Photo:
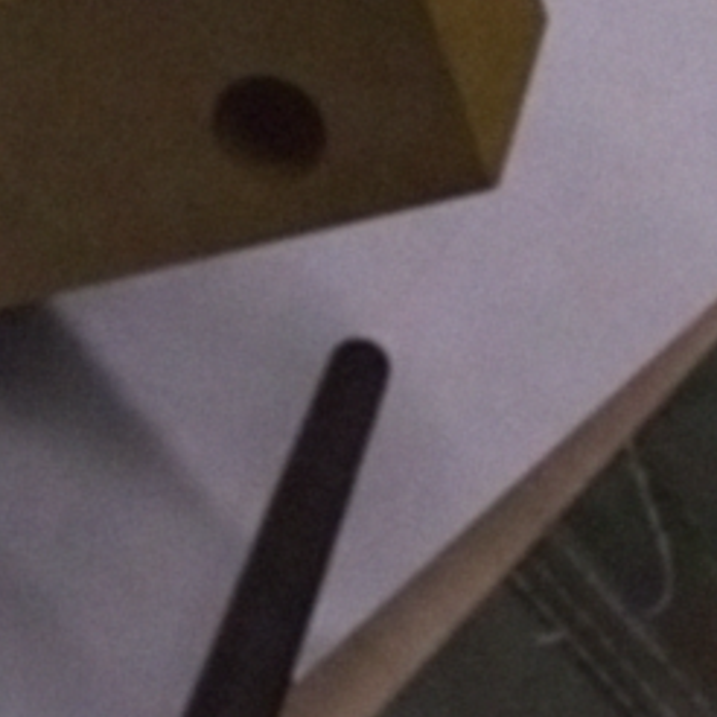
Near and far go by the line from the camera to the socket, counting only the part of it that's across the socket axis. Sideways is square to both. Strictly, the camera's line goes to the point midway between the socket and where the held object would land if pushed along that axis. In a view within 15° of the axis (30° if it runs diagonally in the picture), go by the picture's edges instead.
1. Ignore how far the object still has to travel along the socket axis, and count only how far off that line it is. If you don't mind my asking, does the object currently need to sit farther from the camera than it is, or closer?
closer
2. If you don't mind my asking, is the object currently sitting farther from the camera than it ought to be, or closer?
farther
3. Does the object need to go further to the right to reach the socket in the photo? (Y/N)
N
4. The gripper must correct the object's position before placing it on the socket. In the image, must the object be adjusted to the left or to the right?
To the left
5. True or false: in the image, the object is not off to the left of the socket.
True
